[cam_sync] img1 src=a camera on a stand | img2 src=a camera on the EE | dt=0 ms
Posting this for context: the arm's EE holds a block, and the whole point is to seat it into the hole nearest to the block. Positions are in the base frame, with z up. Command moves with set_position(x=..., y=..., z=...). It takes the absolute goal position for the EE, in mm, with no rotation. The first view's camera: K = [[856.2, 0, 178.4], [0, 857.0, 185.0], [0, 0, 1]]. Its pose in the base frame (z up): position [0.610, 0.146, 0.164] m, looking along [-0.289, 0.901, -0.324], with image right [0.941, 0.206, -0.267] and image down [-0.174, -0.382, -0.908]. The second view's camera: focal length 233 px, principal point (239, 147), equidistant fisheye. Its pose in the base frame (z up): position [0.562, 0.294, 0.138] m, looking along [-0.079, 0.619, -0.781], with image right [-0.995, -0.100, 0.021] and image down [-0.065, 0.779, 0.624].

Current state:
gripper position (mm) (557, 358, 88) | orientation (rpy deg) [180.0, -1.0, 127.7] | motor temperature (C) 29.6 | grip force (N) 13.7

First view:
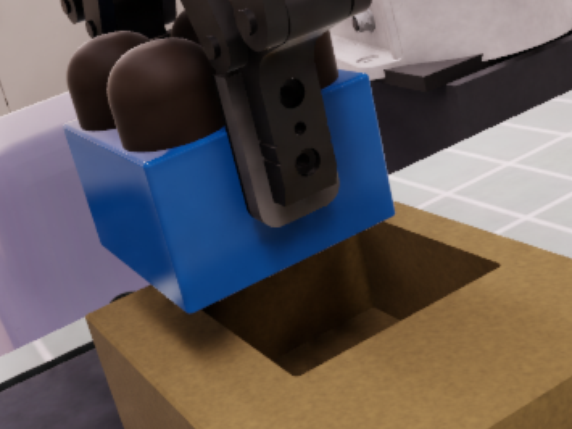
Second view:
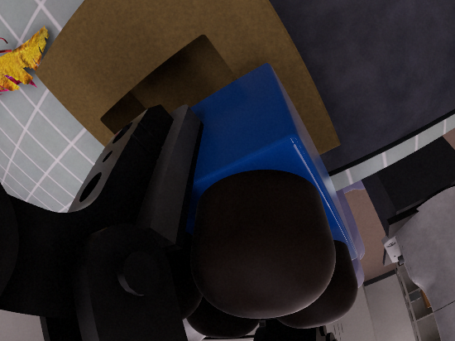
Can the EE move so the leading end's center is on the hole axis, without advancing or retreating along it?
set_position(x=578, y=356, z=88)
